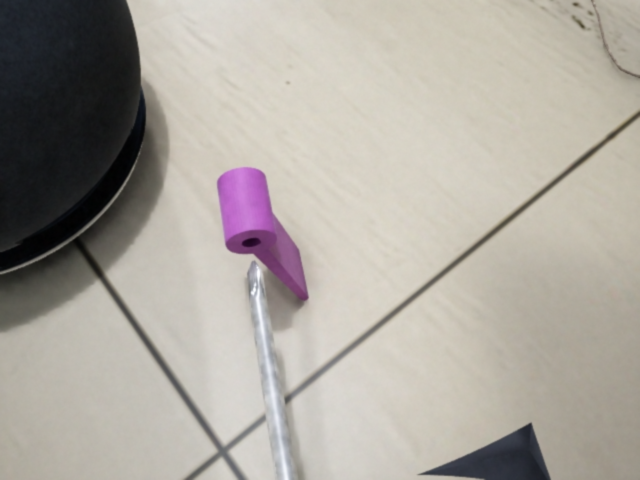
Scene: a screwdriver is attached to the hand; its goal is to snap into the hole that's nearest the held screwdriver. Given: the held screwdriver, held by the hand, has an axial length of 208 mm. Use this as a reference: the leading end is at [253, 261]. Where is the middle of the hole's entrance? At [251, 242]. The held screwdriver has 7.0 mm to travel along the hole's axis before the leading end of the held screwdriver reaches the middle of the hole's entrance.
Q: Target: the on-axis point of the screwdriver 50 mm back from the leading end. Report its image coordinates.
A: [276, 406]

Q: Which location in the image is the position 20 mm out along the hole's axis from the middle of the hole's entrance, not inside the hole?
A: [260, 298]

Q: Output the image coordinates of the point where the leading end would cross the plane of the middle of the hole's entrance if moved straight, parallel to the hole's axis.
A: [250, 242]

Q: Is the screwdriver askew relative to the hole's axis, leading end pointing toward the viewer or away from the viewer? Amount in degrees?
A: Away, 12°
